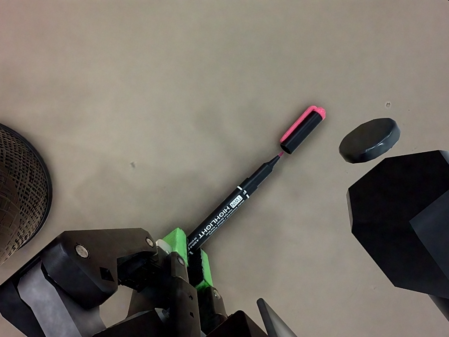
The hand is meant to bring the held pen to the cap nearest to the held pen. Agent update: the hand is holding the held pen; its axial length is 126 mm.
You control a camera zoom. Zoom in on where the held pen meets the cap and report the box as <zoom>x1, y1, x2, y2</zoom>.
<zoom>230, 100, 330, 200</zoom>
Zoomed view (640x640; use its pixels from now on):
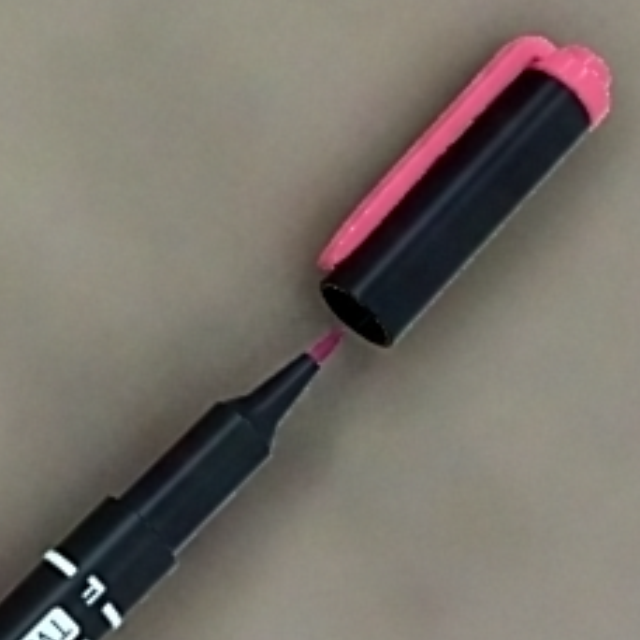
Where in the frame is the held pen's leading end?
(343, 329)
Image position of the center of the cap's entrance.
(354, 315)
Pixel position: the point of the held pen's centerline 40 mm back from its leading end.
(82, 589)
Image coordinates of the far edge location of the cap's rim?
(347, 323)
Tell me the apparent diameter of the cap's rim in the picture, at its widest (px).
80 px
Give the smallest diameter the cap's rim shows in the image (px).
23 px
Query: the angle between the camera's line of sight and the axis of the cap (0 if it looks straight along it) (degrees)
73.7°
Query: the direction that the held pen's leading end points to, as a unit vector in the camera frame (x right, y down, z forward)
[0.71, -0.69, 0.14]
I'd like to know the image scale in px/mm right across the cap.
9.2
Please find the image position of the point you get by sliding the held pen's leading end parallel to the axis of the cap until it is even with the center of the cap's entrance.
(359, 312)
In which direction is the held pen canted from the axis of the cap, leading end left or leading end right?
right
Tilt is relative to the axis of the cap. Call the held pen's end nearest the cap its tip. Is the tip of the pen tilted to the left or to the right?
The tip is tilted to the right.
